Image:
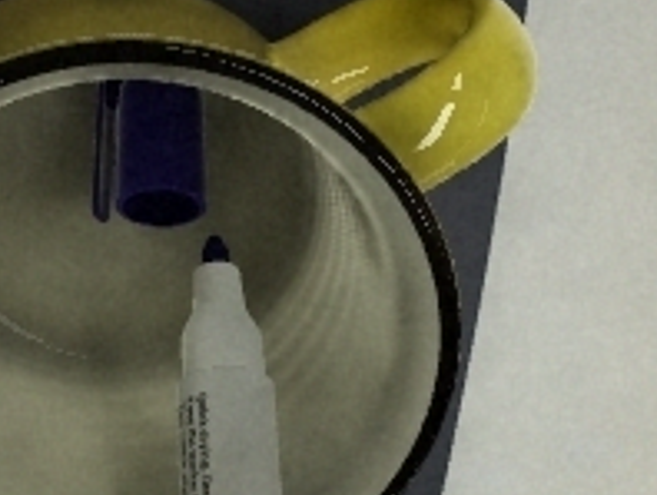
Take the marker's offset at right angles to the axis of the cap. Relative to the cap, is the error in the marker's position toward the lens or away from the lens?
Toward the lens
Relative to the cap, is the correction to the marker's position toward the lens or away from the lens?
Away from the lens
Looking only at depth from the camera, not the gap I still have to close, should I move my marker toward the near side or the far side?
Toward the far side.
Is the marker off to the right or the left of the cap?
It's off to the right.
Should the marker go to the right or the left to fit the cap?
It should go to the left.
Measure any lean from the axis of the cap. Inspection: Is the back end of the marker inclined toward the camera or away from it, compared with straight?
The back end is inclined 7° toward the camera.
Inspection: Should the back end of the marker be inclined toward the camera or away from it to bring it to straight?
The back end should be inclined 7° away from the camera.
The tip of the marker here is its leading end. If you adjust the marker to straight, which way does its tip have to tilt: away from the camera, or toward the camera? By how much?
Toward the camera, 7 degrees
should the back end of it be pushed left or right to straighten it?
left
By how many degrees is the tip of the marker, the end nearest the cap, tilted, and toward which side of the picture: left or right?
3° to the left
